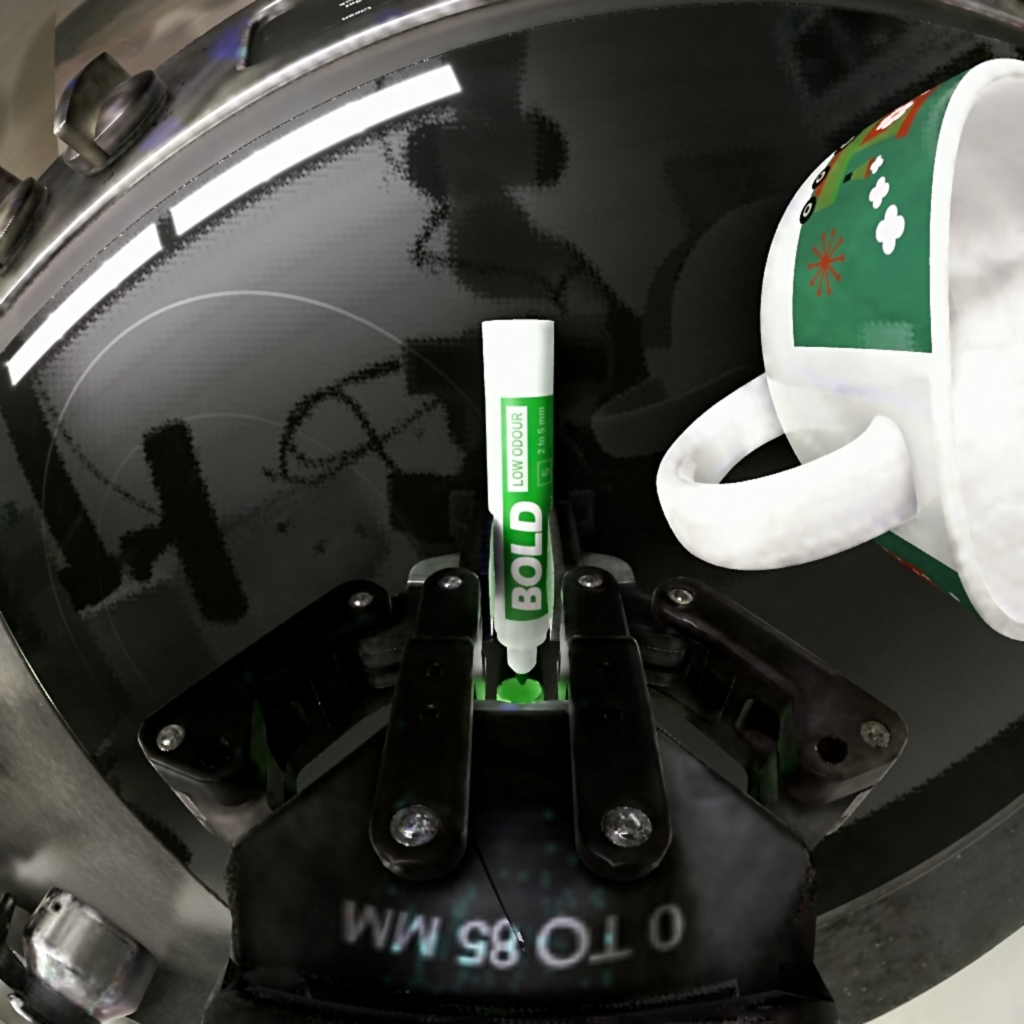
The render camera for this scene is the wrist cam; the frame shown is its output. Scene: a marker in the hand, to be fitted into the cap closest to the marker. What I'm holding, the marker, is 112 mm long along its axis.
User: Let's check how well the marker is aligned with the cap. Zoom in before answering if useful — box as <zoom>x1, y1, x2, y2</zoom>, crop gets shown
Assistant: <zoom>470, 600, 580, 710</zoom>
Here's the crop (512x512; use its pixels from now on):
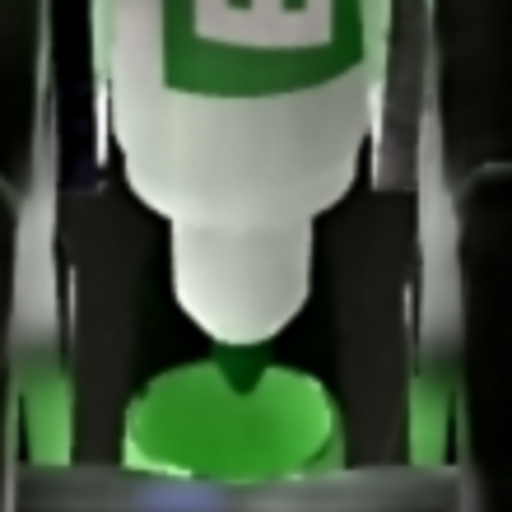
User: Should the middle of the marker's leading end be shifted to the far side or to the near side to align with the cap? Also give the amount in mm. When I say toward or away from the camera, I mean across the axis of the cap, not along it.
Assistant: 3 mm to the near side
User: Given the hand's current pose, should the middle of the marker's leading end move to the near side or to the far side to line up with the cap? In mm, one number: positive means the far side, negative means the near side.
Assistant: -3
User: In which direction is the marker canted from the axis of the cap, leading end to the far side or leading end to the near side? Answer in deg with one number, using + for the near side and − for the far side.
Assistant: -2
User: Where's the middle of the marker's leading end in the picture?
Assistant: (242, 388)
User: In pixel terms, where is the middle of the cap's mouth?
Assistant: (233, 419)
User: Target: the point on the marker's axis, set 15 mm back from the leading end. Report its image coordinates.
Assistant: (241, 217)
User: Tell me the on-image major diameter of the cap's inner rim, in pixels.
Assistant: 195
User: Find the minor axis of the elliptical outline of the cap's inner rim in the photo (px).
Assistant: 116
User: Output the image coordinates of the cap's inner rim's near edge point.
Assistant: (233, 479)
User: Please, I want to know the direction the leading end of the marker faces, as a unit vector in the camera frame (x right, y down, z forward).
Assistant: [0.02, 0.94, 0.33]
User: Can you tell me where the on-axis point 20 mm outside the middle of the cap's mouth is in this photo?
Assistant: (233, 181)
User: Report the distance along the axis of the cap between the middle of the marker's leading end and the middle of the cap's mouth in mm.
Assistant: 1 mm
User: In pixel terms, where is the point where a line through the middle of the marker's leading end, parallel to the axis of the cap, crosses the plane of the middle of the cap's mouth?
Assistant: (242, 397)
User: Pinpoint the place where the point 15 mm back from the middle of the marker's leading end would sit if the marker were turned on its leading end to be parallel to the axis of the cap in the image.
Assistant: (243, 214)
